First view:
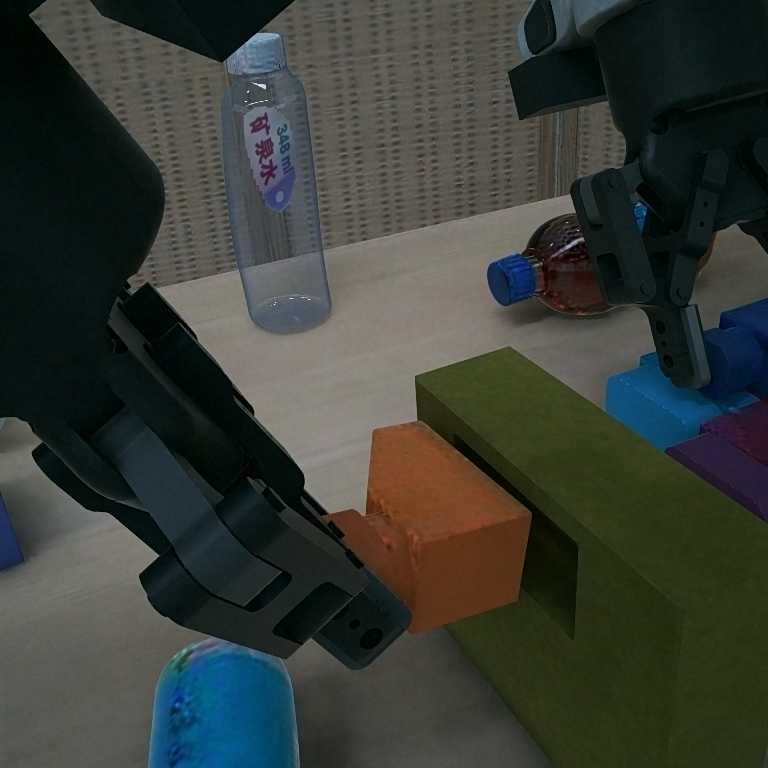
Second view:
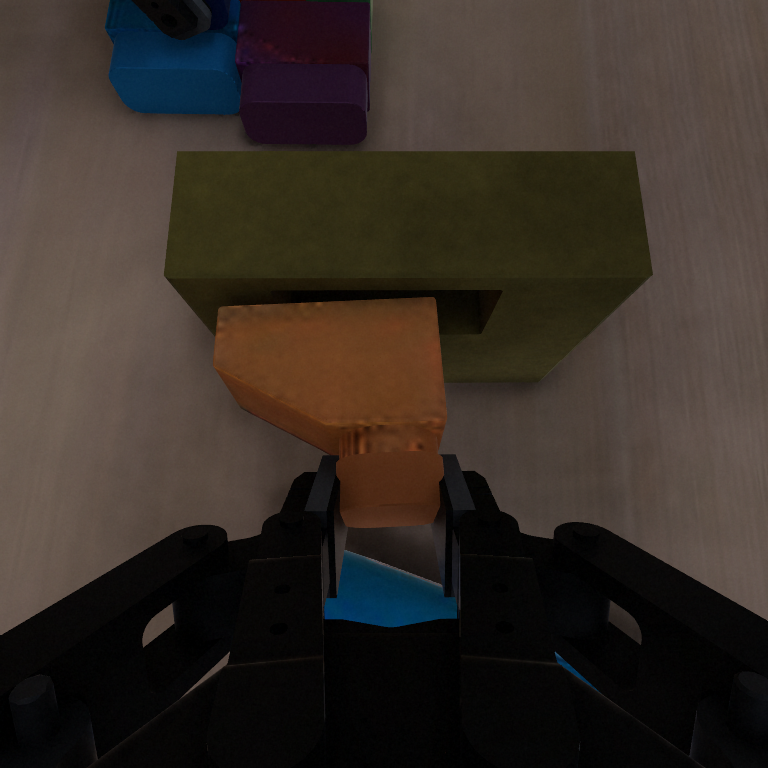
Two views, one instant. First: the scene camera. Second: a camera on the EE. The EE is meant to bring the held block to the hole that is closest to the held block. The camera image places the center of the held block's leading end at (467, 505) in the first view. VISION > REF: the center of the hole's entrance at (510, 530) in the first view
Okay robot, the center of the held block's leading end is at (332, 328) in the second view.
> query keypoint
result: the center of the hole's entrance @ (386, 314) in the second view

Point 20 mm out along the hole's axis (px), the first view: (452, 553)
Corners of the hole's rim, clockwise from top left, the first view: (453, 431), (578, 544), (574, 641), (456, 519)
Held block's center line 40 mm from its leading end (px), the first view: (354, 533)
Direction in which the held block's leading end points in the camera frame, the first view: [0.87, -0.15, 0.47]
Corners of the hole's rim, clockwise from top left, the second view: (269, 290), (503, 289), (481, 334), (289, 335)
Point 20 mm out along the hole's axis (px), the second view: (386, 377)
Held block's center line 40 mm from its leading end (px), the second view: (333, 455)
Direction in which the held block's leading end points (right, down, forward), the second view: [-0.05, -0.91, 0.42]
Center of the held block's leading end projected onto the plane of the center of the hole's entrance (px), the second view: (332, 313)
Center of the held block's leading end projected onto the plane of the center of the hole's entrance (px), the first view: (480, 500)
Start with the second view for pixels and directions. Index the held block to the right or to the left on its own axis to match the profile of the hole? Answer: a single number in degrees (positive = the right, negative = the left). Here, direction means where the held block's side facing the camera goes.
0
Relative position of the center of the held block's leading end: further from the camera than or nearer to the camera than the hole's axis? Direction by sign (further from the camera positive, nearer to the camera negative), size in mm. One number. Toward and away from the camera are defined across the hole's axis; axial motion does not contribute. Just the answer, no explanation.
-0.1
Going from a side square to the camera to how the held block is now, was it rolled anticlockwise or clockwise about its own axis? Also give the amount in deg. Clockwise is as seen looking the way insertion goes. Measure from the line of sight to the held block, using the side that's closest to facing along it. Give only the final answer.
Anticlockwise, 5 deg
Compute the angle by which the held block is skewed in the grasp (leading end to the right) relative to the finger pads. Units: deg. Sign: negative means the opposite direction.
-3
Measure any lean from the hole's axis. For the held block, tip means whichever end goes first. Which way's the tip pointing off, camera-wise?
Away from the camera.
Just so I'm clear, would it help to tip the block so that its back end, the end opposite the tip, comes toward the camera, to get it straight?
No
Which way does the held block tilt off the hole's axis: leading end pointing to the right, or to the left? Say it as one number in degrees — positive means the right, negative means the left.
-2
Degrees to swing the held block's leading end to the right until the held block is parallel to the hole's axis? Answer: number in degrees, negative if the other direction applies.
2
